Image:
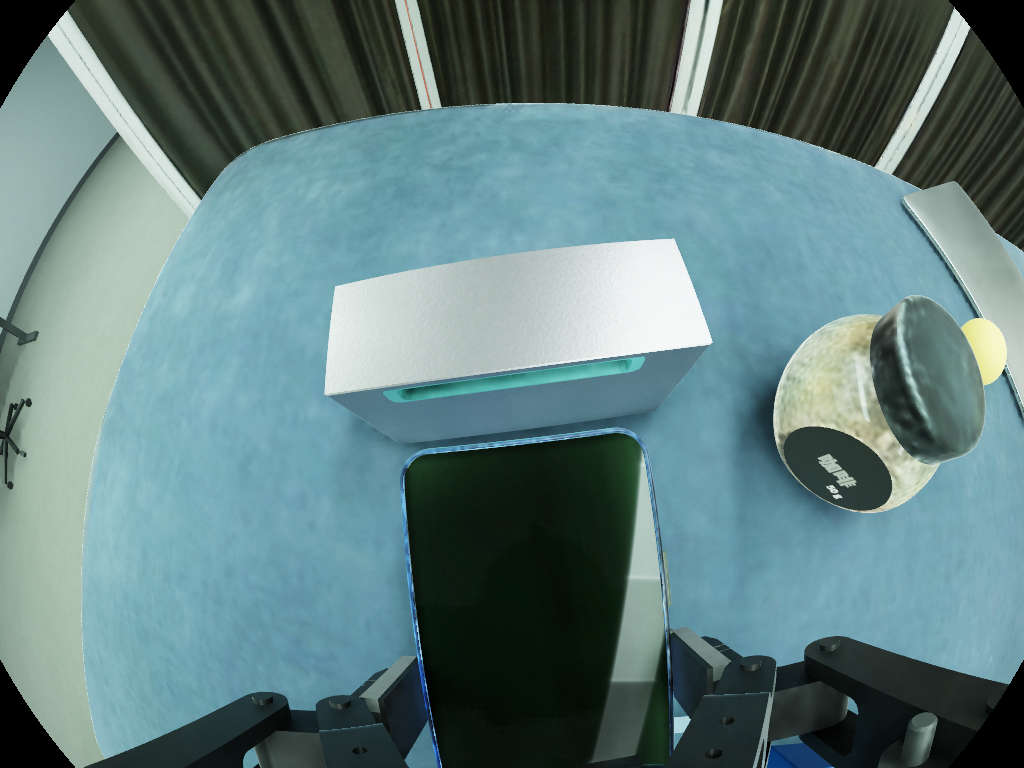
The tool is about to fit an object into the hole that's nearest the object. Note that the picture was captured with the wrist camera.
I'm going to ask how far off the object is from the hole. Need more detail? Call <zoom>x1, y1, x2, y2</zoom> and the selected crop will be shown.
<zoom>120, 158, 730, 768</zoom>
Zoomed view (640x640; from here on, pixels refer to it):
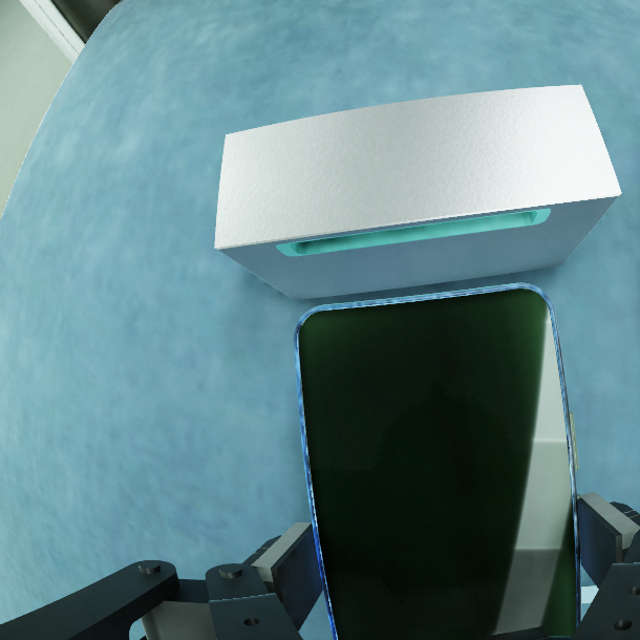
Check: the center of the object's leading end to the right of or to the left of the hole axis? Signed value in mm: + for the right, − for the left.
-0.4
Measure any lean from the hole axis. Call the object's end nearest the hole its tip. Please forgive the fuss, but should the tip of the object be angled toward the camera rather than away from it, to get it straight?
No
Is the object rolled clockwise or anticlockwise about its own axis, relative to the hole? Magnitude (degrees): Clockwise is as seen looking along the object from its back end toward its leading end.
1° clockwise
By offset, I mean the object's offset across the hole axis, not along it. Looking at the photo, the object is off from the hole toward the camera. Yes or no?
Yes
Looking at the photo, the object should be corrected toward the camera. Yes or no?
No
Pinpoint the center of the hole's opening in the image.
(413, 233)
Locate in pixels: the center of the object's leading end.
(419, 296)
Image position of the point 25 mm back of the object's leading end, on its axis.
(428, 382)
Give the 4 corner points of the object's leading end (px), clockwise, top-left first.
(304, 305), (533, 278), (527, 285), (313, 310)
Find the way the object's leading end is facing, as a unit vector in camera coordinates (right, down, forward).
[-0.10, -0.94, 0.33]
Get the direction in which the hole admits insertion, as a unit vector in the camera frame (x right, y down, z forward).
[-0.11, -0.93, 0.36]
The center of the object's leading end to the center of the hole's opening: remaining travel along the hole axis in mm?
20.3 mm
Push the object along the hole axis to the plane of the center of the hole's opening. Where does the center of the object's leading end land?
(411, 231)
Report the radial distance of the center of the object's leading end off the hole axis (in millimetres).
2.1
